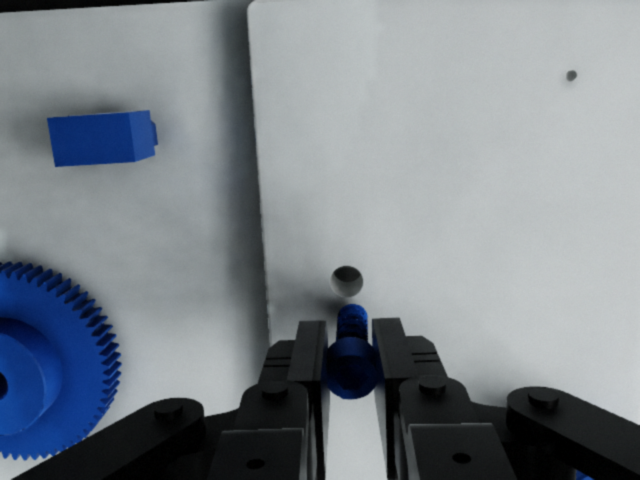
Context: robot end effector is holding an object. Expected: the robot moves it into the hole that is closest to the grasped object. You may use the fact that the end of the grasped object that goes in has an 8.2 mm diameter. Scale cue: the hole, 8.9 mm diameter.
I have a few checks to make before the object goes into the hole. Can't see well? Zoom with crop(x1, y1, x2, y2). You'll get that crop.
crop(260, 210, 440, 390)
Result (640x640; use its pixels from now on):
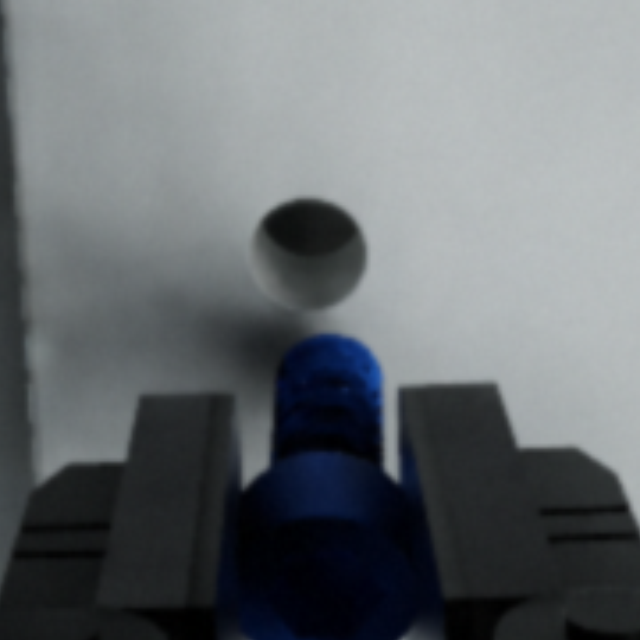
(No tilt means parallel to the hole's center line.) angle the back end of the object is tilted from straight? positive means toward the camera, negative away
-10°
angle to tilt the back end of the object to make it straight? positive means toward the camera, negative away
+10°
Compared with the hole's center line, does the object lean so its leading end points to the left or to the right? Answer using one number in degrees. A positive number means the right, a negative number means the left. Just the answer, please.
-1
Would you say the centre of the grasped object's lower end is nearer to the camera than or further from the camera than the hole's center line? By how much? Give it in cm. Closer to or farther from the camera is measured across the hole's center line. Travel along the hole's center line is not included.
Further, 0.87 cm
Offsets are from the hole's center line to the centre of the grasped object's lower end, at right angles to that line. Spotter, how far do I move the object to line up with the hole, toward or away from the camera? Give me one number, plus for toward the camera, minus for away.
+8.7 mm
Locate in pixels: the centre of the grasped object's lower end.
(328, 378)
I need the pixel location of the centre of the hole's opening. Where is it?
(307, 255)
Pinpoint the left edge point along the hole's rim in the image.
(249, 251)
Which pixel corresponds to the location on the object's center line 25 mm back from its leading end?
(324, 568)
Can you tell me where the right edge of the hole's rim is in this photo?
(365, 258)
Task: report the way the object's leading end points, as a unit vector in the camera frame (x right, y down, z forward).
[0.06, -0.40, 0.91]
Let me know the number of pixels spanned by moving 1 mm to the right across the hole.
12.8
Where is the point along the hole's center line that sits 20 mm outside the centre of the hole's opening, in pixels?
(300, 342)
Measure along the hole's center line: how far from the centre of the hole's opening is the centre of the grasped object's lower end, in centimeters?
0.37 cm
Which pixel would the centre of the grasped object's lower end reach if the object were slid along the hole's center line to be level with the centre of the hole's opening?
(329, 362)
